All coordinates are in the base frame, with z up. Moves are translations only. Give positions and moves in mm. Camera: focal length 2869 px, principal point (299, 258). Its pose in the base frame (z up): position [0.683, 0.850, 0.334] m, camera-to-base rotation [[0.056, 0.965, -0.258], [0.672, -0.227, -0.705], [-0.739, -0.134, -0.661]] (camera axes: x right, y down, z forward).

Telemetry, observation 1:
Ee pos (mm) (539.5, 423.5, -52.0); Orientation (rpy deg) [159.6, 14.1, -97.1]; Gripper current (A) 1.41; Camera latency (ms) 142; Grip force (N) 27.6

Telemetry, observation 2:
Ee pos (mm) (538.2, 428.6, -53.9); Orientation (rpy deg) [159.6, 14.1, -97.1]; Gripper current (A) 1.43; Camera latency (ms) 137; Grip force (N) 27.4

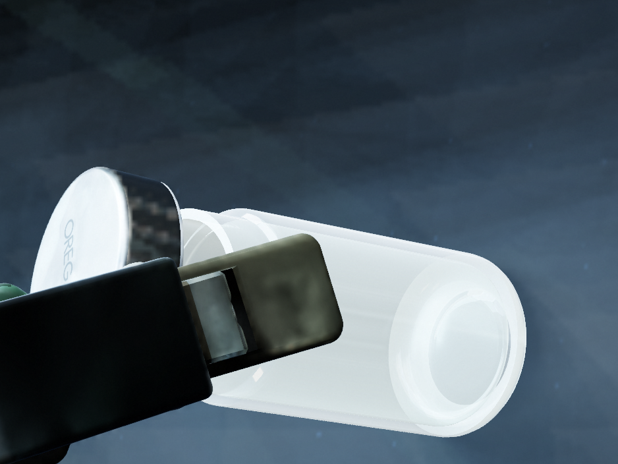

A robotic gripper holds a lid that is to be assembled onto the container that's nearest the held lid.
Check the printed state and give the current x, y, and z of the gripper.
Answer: (538.2, 428.6, -53.9)

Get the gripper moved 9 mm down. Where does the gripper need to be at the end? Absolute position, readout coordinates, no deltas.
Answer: (538.2, 428.6, -62.9)

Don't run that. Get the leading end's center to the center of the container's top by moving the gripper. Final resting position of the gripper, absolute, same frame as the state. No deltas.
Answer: (533.4, 412.0, -79.6)
